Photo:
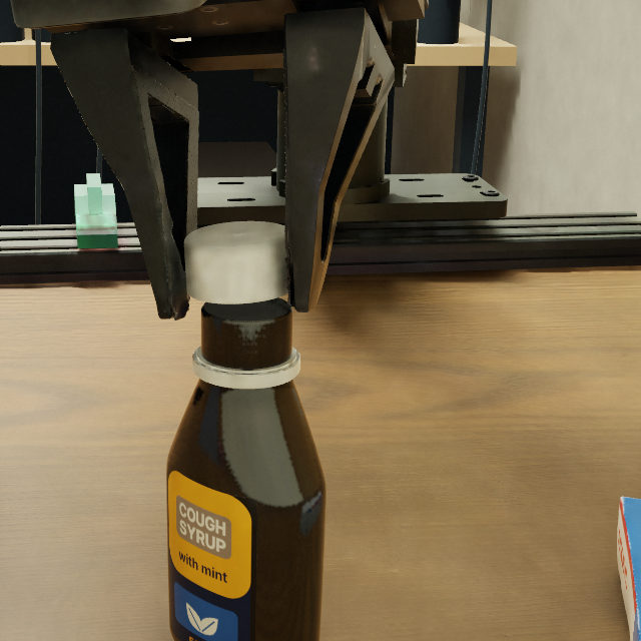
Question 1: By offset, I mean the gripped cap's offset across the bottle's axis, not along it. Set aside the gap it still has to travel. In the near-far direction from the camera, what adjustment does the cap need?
Move it nearer the camera.
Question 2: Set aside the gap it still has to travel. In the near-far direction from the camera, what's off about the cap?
It's too far from the camera.
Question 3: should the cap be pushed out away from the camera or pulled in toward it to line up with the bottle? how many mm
pulled in toward the camera, 5 mm
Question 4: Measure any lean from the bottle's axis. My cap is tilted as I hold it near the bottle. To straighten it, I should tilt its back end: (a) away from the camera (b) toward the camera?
b
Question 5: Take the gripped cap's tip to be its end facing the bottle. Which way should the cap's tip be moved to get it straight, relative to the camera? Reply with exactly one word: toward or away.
away
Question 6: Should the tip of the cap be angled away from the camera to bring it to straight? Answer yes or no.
yes
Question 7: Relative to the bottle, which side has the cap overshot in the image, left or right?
Left
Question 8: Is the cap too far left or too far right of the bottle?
left
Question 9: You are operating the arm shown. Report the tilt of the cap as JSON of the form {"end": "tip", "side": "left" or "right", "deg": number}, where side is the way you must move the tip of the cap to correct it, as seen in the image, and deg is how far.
{"end": "tip", "side": "left", "deg": 4}
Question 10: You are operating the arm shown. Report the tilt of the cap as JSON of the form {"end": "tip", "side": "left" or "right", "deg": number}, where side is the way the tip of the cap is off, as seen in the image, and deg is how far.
{"end": "tip", "side": "right", "deg": 4}
